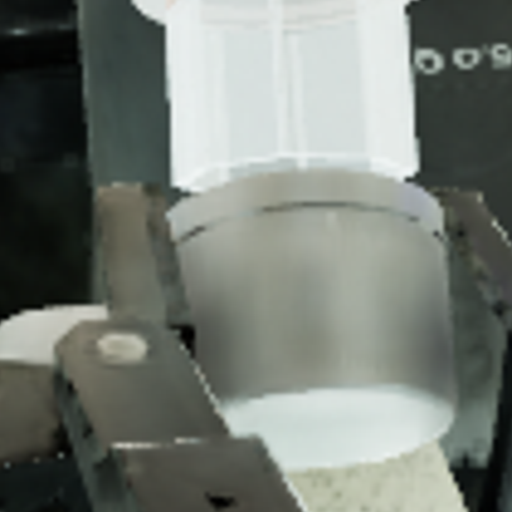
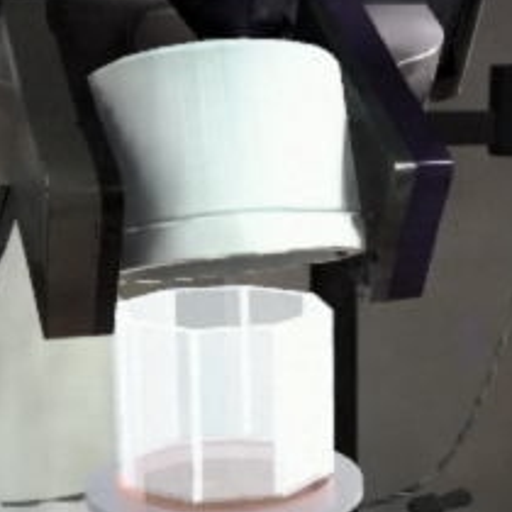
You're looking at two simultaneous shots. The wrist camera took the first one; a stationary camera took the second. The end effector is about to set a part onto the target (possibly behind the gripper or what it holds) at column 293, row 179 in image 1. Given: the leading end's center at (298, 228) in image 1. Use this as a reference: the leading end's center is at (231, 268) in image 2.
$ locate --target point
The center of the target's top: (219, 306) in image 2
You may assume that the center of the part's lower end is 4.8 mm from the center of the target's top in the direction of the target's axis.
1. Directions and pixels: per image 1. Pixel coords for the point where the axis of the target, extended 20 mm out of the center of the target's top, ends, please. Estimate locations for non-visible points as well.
(303, 365)
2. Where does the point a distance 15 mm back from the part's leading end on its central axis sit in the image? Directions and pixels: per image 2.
(217, 141)
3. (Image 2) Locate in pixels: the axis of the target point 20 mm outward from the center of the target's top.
(216, 136)
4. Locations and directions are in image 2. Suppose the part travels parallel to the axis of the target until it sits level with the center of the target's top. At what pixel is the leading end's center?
(232, 309)
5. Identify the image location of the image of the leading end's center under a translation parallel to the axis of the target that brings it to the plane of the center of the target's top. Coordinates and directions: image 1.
(296, 184)
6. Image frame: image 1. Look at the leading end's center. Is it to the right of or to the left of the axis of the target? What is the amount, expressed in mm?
0 mm
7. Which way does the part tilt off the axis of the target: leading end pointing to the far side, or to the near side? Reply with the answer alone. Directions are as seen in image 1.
Far side
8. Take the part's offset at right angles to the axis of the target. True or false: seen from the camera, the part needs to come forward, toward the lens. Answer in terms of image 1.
True
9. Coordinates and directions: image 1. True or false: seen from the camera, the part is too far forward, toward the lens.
False
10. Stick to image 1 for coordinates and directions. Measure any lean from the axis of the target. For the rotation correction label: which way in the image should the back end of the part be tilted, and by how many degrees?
Left, 2°
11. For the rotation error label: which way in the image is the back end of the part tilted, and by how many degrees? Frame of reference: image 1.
Right, 2°
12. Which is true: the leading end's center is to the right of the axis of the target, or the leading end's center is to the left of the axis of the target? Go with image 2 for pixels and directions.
Right
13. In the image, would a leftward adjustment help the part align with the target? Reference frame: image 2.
Yes
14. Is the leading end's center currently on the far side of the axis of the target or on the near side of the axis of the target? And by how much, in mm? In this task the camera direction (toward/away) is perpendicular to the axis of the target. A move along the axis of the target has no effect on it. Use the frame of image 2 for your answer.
2 mm to the near side
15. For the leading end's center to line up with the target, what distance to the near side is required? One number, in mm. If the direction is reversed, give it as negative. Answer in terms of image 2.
-2
